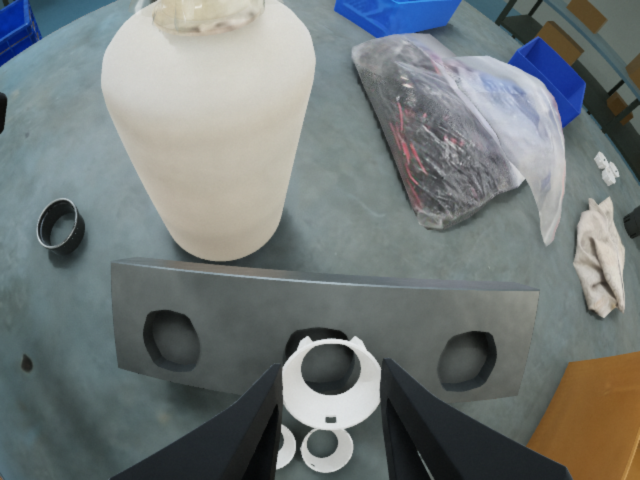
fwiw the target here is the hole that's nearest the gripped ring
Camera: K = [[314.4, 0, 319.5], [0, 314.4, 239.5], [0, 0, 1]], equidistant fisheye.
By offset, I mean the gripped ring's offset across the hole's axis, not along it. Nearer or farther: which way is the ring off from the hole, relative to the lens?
Nearer
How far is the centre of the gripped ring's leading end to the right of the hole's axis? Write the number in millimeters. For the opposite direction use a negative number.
5.7
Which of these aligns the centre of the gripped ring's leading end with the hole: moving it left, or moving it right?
left
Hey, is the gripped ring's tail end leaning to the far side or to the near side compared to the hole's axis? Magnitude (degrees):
near side, 2 deg
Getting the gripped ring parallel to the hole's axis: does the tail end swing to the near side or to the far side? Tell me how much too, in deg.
far side, 2 deg
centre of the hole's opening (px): (318, 361)
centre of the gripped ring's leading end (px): (330, 369)
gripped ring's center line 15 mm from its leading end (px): (331, 385)
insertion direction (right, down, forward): [0.03, -0.04, 1.00]
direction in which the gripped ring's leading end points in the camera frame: [0.02, -0.01, 1.00]
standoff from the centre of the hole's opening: 21.5 mm
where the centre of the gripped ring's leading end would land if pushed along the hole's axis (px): (330, 350)
